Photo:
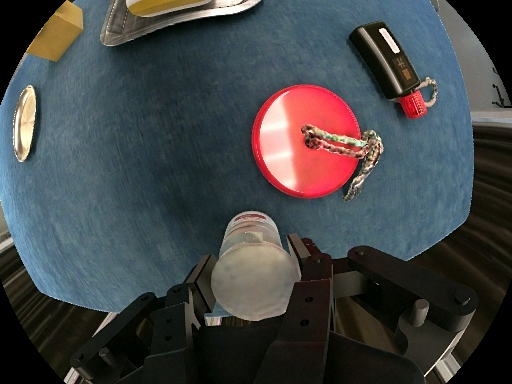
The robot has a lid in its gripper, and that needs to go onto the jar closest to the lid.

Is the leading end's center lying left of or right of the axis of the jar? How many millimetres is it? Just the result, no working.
Right, 2.8 mm

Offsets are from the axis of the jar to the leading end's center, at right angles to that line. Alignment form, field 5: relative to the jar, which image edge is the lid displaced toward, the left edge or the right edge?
Right edge

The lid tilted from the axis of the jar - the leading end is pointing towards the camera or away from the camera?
Away

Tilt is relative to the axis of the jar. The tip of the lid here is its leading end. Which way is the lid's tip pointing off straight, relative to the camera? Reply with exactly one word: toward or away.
away

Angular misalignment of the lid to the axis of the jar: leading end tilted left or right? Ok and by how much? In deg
Right, 3°

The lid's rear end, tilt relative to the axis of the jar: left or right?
Left
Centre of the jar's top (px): [251, 260]
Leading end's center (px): [256, 279]
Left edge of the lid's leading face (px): [214, 277]
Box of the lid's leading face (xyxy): [214, 240, 297, 312]
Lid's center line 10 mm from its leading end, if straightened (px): [256, 290]
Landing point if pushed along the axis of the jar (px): [255, 258]
